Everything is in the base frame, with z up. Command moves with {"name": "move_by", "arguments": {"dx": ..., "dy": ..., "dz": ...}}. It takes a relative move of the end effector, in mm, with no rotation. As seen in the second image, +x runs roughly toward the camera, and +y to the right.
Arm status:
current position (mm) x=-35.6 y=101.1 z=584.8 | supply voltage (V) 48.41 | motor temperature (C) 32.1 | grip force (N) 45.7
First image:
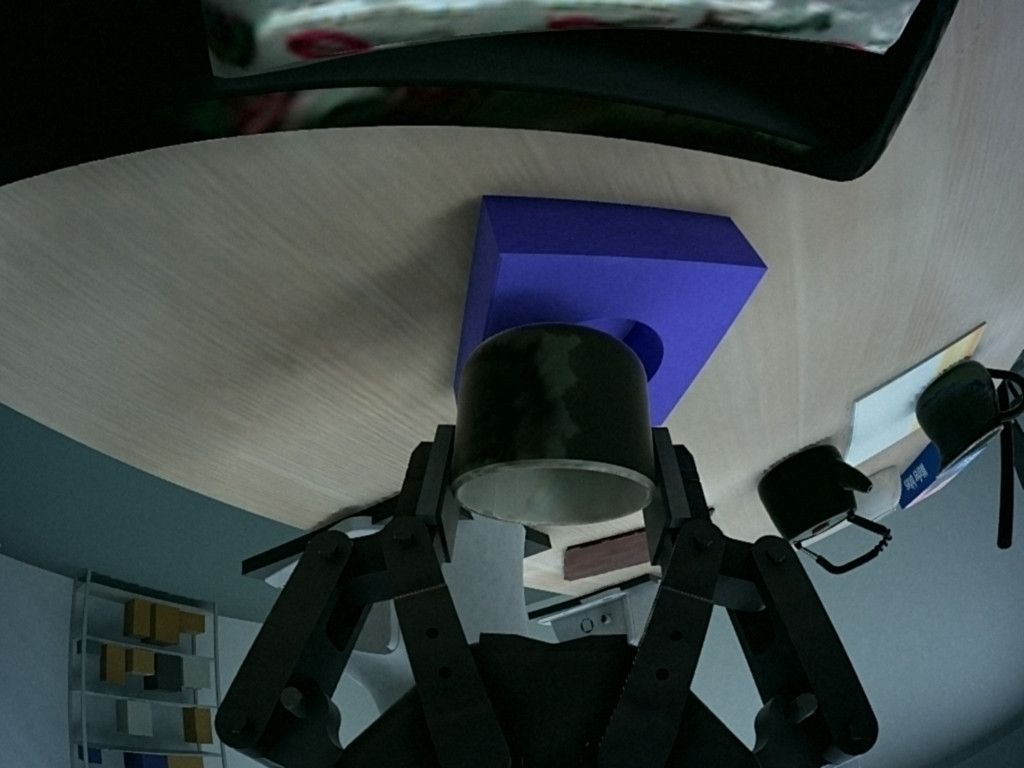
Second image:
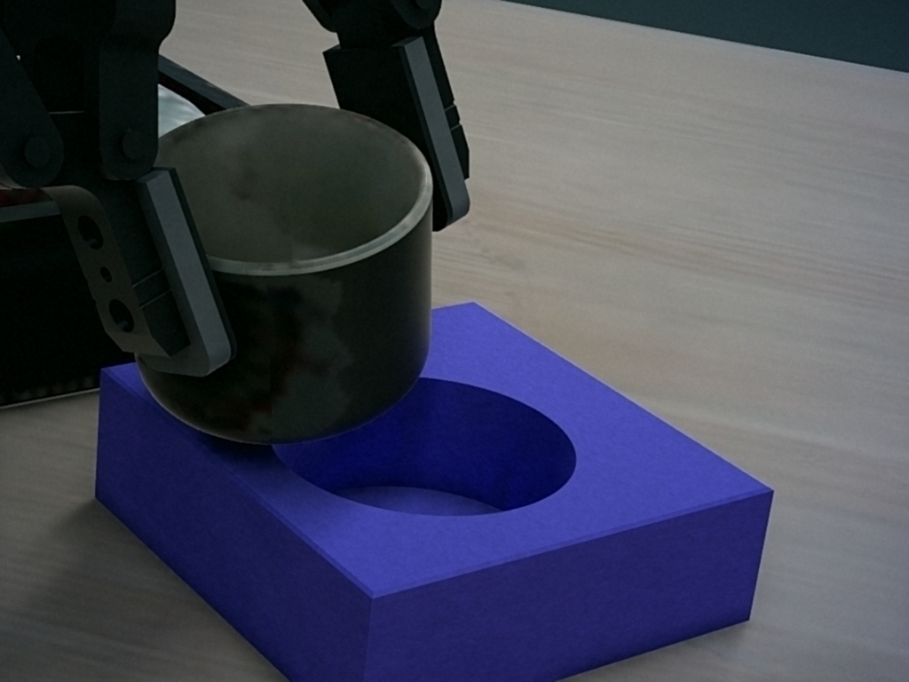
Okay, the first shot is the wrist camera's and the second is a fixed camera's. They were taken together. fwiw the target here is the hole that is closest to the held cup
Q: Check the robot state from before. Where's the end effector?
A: x=-35.6 y=101.1 z=584.8

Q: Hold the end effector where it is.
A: {"name": "move_by", "arguments": {"dx": 0.0, "dy": 0.0, "dz": 0.0}}

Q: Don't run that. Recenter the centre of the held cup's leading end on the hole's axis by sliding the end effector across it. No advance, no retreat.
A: {"name": "move_by", "arguments": {"dx": 4.0, "dy": 28.9, "dz": 0.0}}
